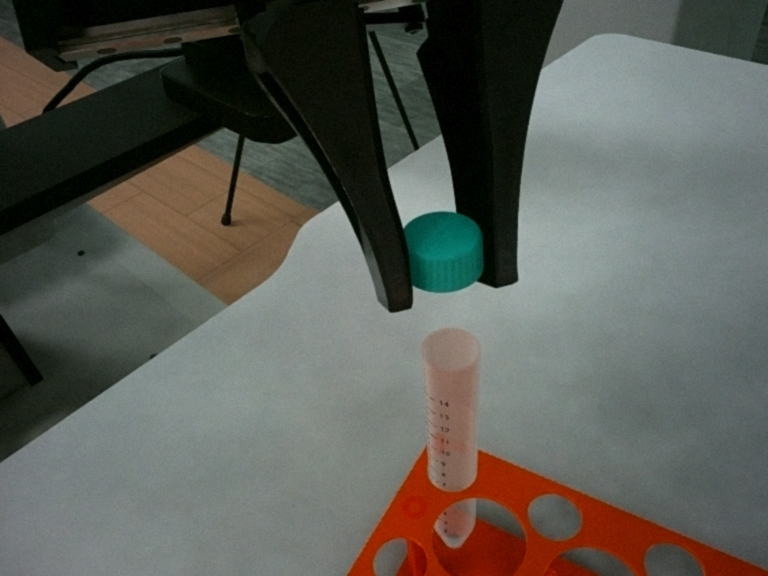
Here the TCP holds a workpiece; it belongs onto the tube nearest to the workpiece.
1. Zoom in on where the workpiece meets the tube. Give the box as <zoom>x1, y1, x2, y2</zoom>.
<zoom>310, 220, 530, 440</zoom>
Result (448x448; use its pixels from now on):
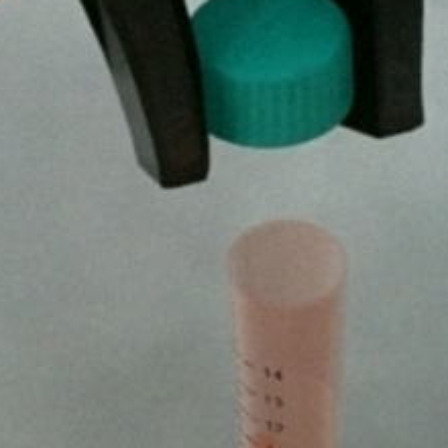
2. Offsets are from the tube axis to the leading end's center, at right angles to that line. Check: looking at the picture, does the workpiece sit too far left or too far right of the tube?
Too far left
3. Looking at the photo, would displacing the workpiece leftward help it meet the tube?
No
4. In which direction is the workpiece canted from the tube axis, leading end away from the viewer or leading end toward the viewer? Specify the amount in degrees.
1 degree toward
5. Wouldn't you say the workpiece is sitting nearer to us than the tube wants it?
No
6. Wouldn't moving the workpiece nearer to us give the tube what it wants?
Yes
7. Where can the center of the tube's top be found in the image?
(286, 263)
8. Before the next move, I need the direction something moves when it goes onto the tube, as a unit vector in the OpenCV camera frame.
[0.08, 0.74, 0.66]
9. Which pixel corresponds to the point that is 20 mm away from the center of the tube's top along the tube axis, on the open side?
(284, 155)
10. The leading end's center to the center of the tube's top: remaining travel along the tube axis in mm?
27 mm
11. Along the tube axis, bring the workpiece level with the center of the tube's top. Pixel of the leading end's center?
(273, 241)
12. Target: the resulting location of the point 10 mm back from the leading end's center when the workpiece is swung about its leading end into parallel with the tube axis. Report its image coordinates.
(266, 30)
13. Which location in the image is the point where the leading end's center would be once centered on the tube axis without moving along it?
(283, 115)
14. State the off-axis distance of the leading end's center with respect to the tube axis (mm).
5
